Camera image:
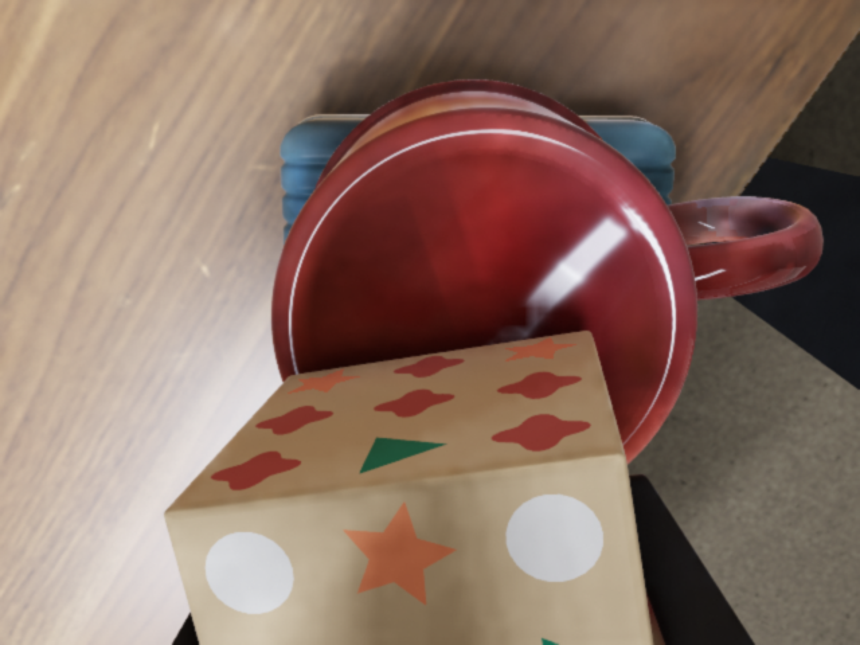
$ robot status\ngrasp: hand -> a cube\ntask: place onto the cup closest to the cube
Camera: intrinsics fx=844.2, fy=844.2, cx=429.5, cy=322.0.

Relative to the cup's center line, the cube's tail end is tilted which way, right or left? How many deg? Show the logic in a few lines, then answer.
Leading end at [462, 493]
30 mm back along its center line: [447, 577]
If it were straight, that would be at [466, 583]
The difference has a component of 18.6 px left
At about 6.46 px/mm, that's 18.6 / 6.46 = 2.9 mm
Its tail end leans asin(2.9 / 30) = 6° that way, so its leading end points right
=> 6° left
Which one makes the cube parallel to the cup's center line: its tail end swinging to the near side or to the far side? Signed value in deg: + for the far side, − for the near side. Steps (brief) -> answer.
If it were straight, the cube would be seen about 27° from end-on
It's seen about 26° from end-on
Its tail end leans 27 - 26 = 1° to the near side, so its leading end points to the far side
=> 1
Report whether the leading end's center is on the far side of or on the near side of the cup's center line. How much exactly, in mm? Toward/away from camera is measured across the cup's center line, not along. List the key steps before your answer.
Leading end at [462, 493], cup at [483, 329]
Gap along the axis ≈ 7.4 mm
Pushed straight on, it lands at [461, 476]
Its miss has a component of 144.2 px to the far side
Scale that way ≈ 4.86 px/mm
Offset = 144.2 / 4.86 = 29.7 mm
=> 29.7 mm to the far side
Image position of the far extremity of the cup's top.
[499, 522]
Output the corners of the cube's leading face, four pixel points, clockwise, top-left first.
[287, 373], [591, 327], [634, 610], [349, 639]
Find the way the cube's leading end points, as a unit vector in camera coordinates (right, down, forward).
[0.12, -0.24, 0.96]
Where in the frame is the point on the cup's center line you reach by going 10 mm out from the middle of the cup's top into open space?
[486, 345]
